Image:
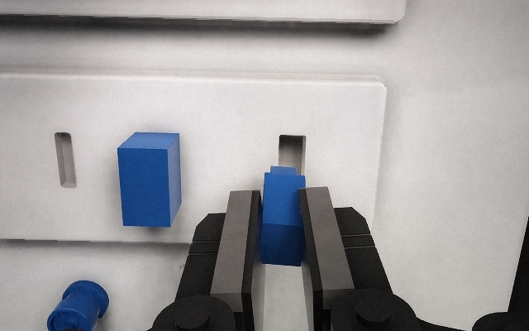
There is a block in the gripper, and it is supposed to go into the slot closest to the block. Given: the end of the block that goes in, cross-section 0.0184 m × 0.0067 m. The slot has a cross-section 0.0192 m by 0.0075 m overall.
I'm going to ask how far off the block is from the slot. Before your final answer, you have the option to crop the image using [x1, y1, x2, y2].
[210, 80, 410, 280]
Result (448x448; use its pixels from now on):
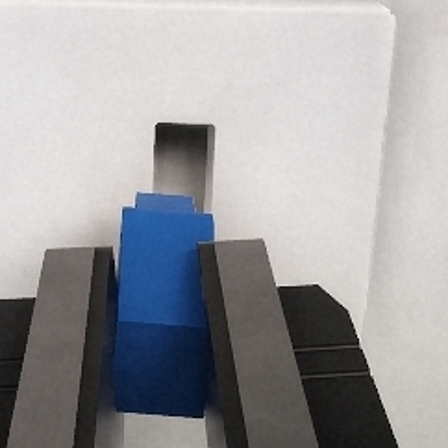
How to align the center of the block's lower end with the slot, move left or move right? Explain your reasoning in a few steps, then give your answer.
Leading end at (157, 267), slot at (182, 198)
Gap along the axis ≈ 9.9 mm
Pushed straight in, it lands at (156, 237)
Its miss has a component of 30.2 px left
Scale that way ≈ 7.83 px/mm
Offset = 30.2 / 7.83 = 3.9 mm
So: Right
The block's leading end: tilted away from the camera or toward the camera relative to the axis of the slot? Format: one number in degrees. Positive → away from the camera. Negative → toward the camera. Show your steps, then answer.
Leading end at (157, 267)
20 mm back along its center line: (160, 343)
If it were straight, that would be at (162, 344)
The difference has a component of 0.7 px toward the camera
At about 8.96 px/mm, that's 0.7 / 8.96 = 0.1 mm
Its rear end leans asin(0.1 / 20) = 0° that way
So: 0
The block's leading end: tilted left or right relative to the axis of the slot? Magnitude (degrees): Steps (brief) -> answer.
Leading end at (157, 267)
20 mm back along its center line: (160, 343)
If it were straight, that would be at (162, 344)
The difference has a component of 2.2 px left
At about 9.89 px/mm, that's 2.2 / 9.89 = 0.2 mm
Its rear end leans asin(0.2 / 20) = 1° that way, so its leading end points right
So: Right, 1 degree
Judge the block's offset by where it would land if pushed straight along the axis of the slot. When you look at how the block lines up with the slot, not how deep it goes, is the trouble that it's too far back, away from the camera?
Yes
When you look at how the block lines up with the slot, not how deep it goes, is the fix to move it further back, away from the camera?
No
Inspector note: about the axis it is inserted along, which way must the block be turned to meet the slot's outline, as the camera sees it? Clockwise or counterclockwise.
counterclockwise
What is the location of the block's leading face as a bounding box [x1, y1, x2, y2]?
[123, 192, 193, 339]
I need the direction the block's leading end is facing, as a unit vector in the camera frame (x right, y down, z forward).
[0.02, -0.31, 0.95]
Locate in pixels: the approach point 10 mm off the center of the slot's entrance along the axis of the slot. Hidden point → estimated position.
(186, 226)
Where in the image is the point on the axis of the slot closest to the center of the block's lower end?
(186, 225)
